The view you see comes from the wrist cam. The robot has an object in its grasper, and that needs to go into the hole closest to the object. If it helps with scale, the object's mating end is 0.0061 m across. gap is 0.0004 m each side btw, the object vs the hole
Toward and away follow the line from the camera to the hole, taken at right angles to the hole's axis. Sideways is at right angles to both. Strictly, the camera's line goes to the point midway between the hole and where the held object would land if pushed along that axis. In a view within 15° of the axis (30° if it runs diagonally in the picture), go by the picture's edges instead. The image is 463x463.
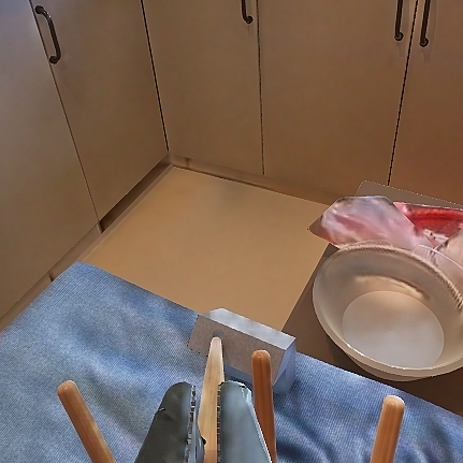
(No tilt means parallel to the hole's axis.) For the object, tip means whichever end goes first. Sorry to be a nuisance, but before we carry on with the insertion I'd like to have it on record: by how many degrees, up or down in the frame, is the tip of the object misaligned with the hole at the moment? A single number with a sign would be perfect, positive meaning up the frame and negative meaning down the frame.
+5.7°

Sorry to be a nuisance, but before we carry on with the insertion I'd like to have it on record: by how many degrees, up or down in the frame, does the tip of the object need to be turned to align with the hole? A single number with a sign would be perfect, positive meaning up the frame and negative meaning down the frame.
-5.7°

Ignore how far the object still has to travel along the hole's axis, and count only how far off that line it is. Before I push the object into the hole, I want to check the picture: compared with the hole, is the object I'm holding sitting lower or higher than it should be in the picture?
lower

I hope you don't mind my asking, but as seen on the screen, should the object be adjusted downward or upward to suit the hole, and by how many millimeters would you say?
Upward, 3.1 mm

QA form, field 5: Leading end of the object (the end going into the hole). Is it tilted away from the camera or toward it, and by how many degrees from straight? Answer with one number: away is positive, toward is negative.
12.3°

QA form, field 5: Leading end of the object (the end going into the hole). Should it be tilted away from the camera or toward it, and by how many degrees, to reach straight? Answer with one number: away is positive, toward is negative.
-12.3°

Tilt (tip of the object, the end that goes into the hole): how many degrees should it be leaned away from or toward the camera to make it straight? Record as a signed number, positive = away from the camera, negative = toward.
-12.3°

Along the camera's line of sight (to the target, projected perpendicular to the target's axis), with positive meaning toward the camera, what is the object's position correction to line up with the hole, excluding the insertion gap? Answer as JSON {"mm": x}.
{"mm": 1.9}
